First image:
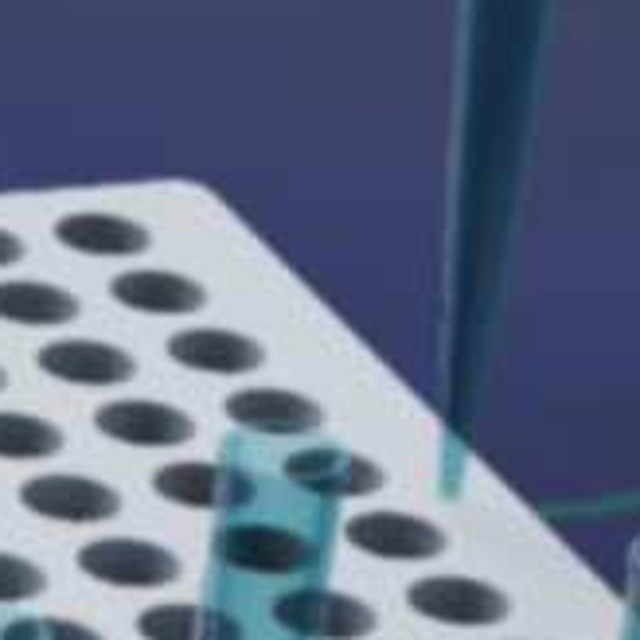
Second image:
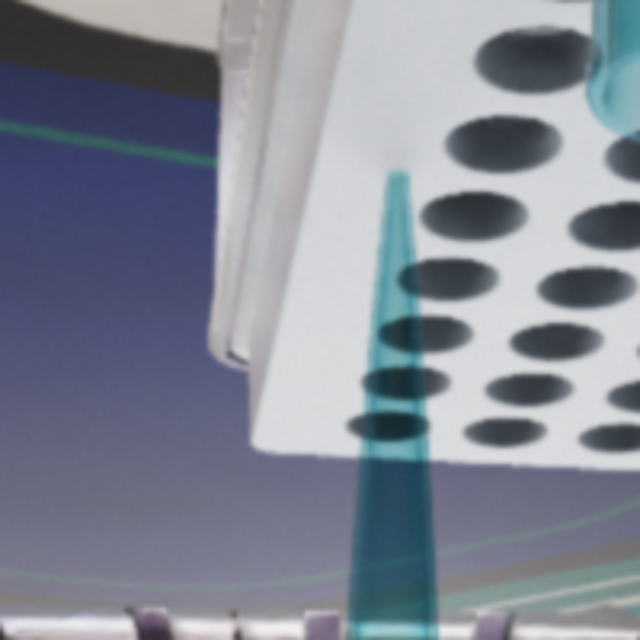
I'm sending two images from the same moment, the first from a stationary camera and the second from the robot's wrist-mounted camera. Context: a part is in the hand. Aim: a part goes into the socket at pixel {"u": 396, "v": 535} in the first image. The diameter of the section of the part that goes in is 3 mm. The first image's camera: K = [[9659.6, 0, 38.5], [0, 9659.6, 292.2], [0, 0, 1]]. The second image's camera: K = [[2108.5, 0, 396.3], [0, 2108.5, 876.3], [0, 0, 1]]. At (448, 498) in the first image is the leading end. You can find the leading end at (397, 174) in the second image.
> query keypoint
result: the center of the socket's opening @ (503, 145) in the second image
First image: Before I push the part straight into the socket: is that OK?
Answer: Not yet. Swing the part's rear end 2° toward the camera, pivoting on its leading end. Shift the part 3.4 mm left and 6.9 mm toward the camera. Then push it straight in.

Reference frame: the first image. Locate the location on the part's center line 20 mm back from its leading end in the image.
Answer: (478, 244)

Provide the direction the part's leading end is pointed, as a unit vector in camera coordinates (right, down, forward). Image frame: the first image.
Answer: [-0.09, 0.92, 0.38]

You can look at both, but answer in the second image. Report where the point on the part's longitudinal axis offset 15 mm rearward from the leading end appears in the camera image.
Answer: (395, 394)

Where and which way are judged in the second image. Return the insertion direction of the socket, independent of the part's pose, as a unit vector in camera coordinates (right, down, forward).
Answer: [0.00, -0.99, 0.14]

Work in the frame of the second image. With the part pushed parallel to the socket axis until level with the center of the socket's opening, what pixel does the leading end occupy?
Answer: (397, 171)

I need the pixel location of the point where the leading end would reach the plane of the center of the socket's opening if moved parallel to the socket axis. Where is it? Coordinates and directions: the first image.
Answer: (448, 500)

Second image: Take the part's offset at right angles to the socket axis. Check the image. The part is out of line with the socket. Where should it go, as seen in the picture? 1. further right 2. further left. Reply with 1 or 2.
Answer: 1
